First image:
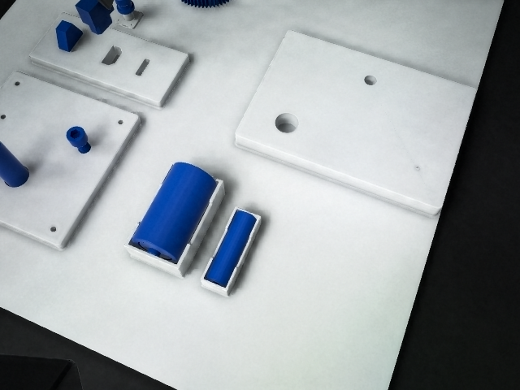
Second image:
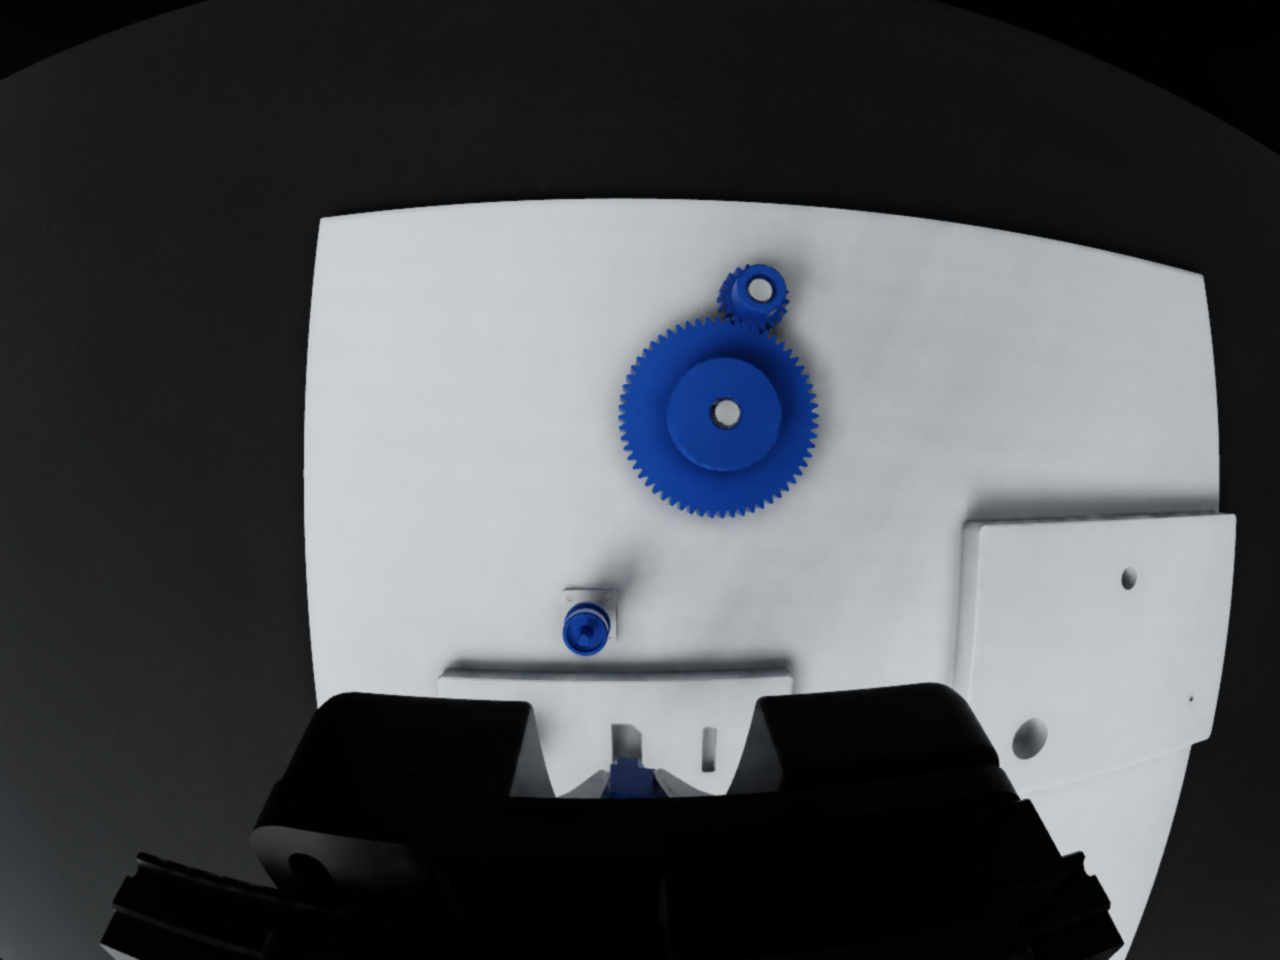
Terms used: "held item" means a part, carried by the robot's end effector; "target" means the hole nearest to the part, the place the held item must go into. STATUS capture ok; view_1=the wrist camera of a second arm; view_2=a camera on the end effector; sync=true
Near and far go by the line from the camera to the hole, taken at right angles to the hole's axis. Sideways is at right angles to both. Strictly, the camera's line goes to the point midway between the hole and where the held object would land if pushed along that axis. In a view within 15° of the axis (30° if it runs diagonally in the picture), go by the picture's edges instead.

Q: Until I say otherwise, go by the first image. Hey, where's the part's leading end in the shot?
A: [102, 26]
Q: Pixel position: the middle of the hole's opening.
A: [112, 55]
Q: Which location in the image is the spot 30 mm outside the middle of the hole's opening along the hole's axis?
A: [101, 28]
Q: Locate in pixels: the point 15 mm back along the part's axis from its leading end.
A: [96, 10]
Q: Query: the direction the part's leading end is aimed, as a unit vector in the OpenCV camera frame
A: [0.01, 0.40, 0.91]
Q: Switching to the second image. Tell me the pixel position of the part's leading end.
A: [627, 783]
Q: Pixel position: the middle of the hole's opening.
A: [627, 749]
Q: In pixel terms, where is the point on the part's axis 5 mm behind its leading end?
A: [627, 791]
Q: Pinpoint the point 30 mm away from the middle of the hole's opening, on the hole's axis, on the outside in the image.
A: [627, 790]
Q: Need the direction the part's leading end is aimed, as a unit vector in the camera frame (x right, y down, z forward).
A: [-0.03, -0.01, 1.00]
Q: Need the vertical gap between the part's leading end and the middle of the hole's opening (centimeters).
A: 2.97
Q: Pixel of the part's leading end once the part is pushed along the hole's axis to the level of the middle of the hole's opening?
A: [626, 743]
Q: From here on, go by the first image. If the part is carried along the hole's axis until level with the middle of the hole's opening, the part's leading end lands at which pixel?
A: [114, 53]
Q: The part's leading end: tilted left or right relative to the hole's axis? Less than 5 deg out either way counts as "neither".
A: neither
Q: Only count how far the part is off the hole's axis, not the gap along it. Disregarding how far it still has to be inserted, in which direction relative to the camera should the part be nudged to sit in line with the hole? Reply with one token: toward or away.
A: toward
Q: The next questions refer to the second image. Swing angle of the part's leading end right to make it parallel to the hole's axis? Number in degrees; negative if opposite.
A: 0
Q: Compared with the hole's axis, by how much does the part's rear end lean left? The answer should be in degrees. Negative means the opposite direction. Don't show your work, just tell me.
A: 0
